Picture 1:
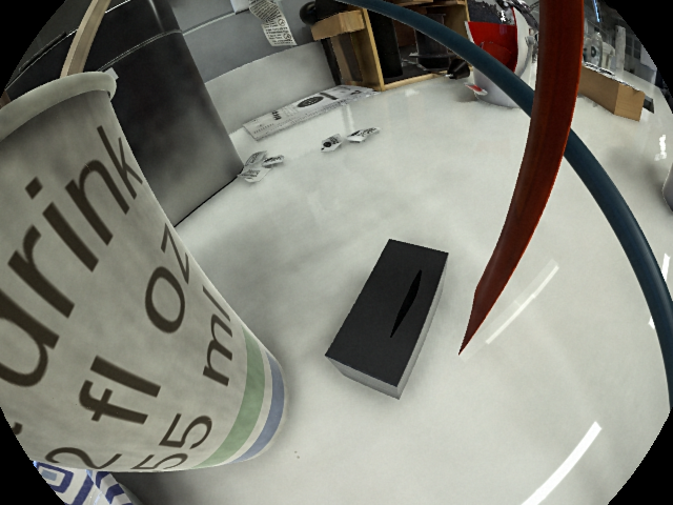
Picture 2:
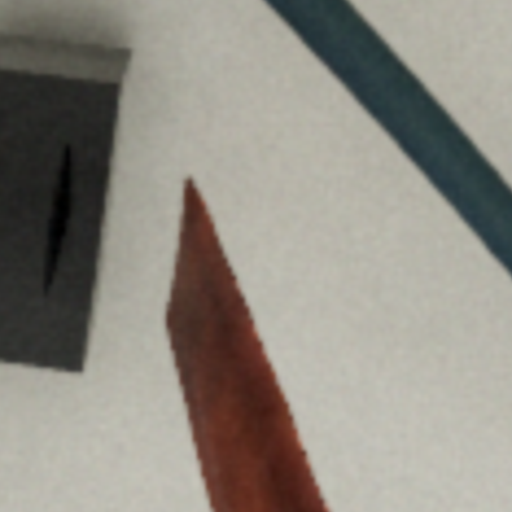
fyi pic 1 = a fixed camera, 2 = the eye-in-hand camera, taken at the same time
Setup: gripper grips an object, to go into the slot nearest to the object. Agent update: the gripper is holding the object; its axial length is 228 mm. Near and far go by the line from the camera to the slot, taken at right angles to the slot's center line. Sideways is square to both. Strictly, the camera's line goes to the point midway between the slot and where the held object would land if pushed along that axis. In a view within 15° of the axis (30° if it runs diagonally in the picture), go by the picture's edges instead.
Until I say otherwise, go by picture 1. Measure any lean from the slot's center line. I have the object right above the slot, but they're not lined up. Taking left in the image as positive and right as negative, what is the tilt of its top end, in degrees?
-6°
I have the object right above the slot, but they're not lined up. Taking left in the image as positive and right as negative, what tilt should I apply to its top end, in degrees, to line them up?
6°
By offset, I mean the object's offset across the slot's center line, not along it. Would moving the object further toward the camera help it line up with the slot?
No
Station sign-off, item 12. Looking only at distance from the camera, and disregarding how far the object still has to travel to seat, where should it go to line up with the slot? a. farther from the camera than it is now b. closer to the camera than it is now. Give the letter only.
a
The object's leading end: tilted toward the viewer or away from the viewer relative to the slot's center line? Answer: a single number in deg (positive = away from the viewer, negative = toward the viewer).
-7
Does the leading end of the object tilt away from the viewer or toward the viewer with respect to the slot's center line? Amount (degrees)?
7 degrees toward
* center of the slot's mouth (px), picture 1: (408, 301)
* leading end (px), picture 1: (469, 318)
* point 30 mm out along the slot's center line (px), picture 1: (406, 238)
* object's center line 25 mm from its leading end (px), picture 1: (499, 260)
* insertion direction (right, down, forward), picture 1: [0.24, 0.64, 0.73]
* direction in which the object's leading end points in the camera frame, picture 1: [0.10, 0.71, 0.70]
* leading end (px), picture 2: (177, 248)
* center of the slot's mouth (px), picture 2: (58, 222)
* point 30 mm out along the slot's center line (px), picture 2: (40, 274)
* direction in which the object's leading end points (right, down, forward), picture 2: [0.06, -0.27, 0.96]
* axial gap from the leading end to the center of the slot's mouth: 3 mm
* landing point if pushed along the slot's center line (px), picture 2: (178, 244)
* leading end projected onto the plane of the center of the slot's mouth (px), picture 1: (467, 322)
